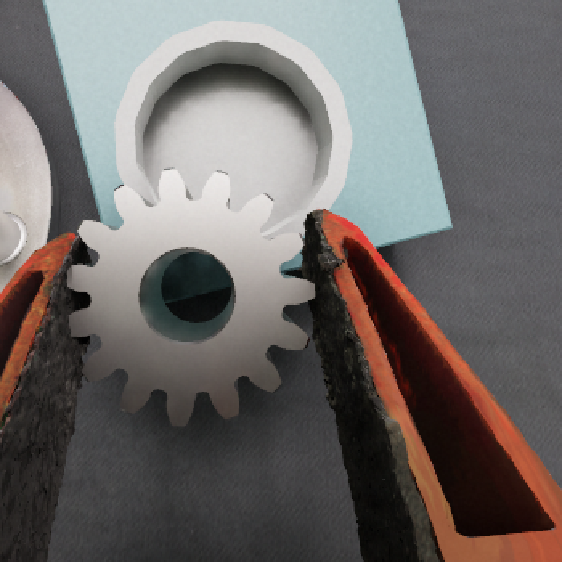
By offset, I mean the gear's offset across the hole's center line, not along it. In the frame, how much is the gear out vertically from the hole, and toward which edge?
32.5 mm, toward the bottom edge

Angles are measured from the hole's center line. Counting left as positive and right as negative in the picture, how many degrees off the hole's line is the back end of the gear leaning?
3°

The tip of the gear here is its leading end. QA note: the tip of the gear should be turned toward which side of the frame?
Left

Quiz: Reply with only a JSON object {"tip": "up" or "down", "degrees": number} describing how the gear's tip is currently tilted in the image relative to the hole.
{"tip": "down", "degrees": 3}

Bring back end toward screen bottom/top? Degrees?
Toward screen bottom, 3°

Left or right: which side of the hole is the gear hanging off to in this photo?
left

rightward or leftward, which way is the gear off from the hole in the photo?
leftward
